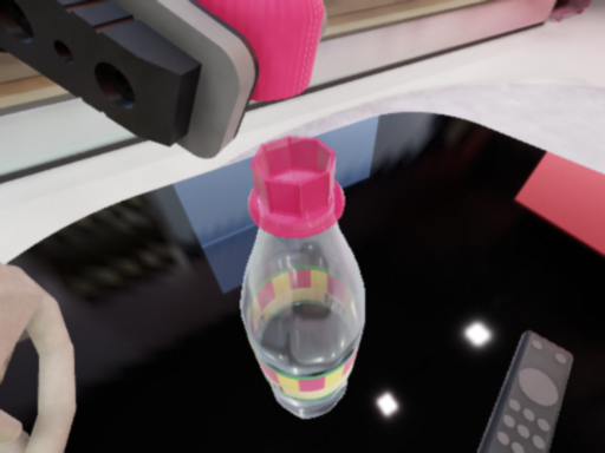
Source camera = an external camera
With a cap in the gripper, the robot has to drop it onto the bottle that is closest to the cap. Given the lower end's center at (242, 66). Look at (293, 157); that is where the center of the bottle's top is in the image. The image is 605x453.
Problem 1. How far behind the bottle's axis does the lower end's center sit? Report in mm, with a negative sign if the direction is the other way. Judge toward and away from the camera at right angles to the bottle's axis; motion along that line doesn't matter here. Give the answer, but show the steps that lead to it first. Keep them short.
Lower end at (242, 66), bottle at (293, 157)
Gap along the axis ≈ 26.5 mm
Pushed straight on, it lands at (259, 166)
Its miss has a component of 5.2 px toward the viewer
Scale that way ≈ 2.06 px/mm
Offset = 5.2 / 2.06 = 2.5 mm
=> -2.5
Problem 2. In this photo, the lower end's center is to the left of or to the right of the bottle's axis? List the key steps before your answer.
Lower end at (242, 66), bottle at (293, 157)
Gap along the axis ≈ 26.5 mm
Pushed straight on, it lands at (259, 166)
Its miss has a component of 34.5 px to the left
Scale that way ≈ 3.5 px/mm
Offset = 34.5 / 3.5 = 9.9 mm
=> left
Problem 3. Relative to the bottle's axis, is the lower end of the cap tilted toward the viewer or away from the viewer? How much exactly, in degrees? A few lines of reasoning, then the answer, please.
Lower end at (242, 66)
10 mm back along its center line: (243, 10)
If it were straight, that would be at (232, 9)
The difference has a component of 0.5 px toward the viewer
At about 1.27 px/mm, that's 0.5 / 1.27 = 0.4 mm
Its top leans asin(0.4 / 10) = 2° that way, so its lower end points away from the viewer
=> away, 2 degrees
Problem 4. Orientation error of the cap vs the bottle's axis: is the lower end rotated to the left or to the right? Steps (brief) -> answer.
Lower end at (242, 66)
10 mm back along its center line: (243, 10)
If it were straight, that would be at (232, 9)
The difference has a component of 10.6 px to the right
At about 5.29 px/mm, that's 10.6 / 5.29 = 2.0 mm
Its top leans asin(2.0 / 10) = 12° that way, so its lower end points to the left
=> left
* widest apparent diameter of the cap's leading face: 147 px
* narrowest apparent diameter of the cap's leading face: 59 px
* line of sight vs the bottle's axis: 55 degrees
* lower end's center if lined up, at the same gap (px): (286, 58)
